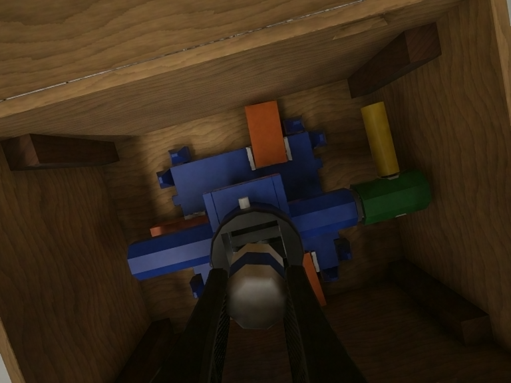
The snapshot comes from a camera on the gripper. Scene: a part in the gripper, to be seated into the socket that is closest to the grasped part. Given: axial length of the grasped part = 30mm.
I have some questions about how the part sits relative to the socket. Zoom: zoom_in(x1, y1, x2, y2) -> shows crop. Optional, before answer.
zoom_in(170, 190, 330, 350)
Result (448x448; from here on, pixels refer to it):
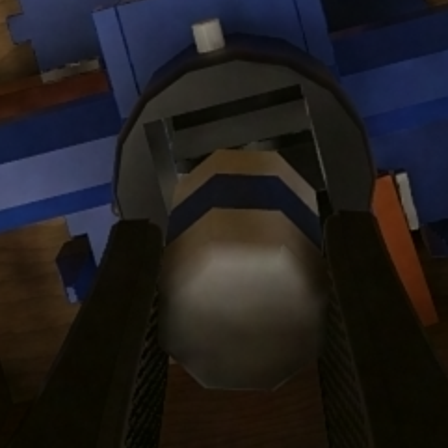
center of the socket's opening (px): (244, 186)
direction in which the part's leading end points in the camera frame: [0.01, -0.27, 0.96]
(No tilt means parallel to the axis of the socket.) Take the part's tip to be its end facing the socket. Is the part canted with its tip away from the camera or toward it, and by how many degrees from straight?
Tip toward the camera, 9°
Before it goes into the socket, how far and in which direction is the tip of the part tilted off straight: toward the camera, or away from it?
9° toward the camera
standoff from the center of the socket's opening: 9.0 mm
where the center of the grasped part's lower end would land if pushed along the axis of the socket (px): (243, 188)
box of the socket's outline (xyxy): [141, 82, 344, 287]
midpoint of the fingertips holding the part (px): (243, 261)
